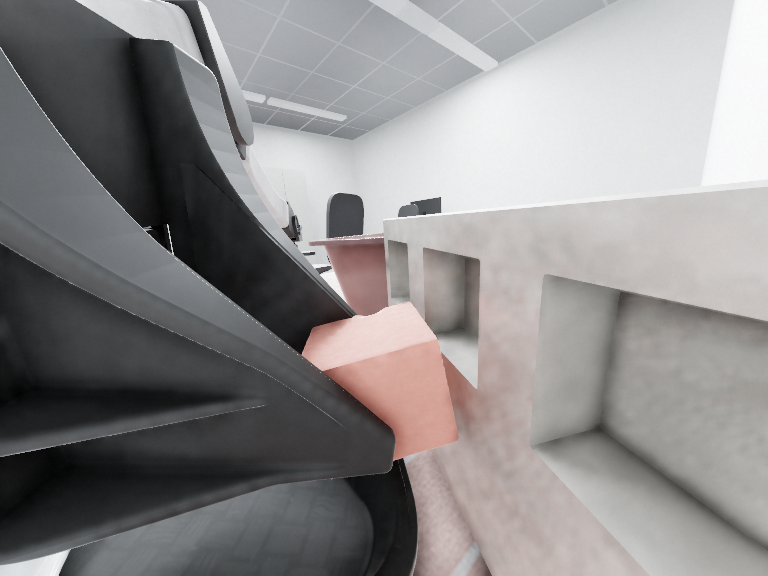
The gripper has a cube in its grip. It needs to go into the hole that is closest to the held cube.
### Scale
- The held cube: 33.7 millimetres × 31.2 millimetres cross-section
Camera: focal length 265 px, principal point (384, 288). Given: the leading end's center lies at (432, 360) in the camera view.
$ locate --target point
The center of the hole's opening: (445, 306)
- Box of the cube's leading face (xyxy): [410, 299, 461, 442]
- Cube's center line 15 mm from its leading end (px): (386, 373)
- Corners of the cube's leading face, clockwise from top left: (410, 299), (439, 338), (461, 442), (427, 374)
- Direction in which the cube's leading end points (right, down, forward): [0.97, -0.26, 0.05]
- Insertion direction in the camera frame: [0.97, -0.12, 0.19]
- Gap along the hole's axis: 4.6 mm
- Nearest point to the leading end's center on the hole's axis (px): (431, 308)
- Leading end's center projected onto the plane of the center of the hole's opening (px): (445, 358)
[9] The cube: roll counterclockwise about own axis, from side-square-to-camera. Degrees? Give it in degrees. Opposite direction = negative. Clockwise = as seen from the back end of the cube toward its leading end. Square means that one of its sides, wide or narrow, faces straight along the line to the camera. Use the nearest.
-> -32
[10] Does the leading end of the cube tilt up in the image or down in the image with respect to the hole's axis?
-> Up
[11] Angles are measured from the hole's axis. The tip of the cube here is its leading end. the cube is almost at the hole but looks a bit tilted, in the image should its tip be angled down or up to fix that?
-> its tip should be angled down.
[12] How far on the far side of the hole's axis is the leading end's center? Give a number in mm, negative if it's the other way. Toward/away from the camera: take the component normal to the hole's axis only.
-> 7.9
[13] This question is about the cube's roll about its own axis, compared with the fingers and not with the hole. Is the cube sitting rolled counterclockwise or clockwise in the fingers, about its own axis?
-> Counterclockwise
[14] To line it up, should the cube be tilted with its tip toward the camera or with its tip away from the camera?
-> Tilt it 10° with its tip away from the camera.
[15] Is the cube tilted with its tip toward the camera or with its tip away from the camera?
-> It's tilted 10° with its tip toward the camera.
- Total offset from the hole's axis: 17.2 mm
